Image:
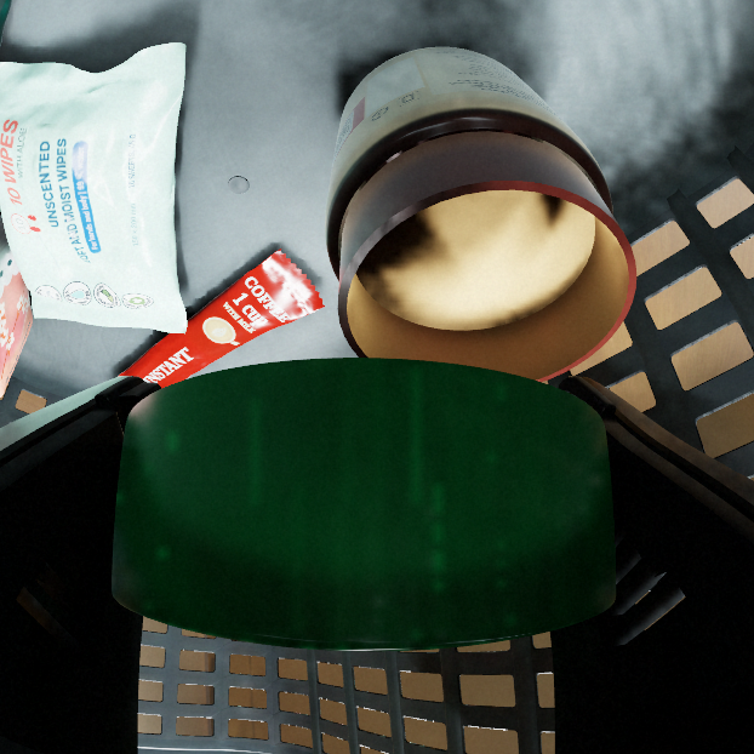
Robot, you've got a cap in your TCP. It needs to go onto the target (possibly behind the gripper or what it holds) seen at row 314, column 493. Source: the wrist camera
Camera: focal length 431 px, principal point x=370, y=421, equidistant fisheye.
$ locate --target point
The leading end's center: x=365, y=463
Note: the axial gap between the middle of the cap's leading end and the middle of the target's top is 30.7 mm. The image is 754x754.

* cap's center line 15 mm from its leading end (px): x=364, y=567
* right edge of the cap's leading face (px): x=593, y=451
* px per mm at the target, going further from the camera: 3.5
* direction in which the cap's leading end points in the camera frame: [0.01, -0.95, 0.32]
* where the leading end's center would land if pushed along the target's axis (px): x=365, y=307
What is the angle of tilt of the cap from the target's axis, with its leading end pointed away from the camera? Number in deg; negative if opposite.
-9
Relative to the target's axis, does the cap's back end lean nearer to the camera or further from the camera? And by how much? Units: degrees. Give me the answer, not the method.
9 degrees further
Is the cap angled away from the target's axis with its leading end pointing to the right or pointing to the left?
right
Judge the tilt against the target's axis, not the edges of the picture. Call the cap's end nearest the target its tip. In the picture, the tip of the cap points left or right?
right
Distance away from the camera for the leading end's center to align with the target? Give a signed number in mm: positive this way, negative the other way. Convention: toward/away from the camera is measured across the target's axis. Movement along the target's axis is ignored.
6
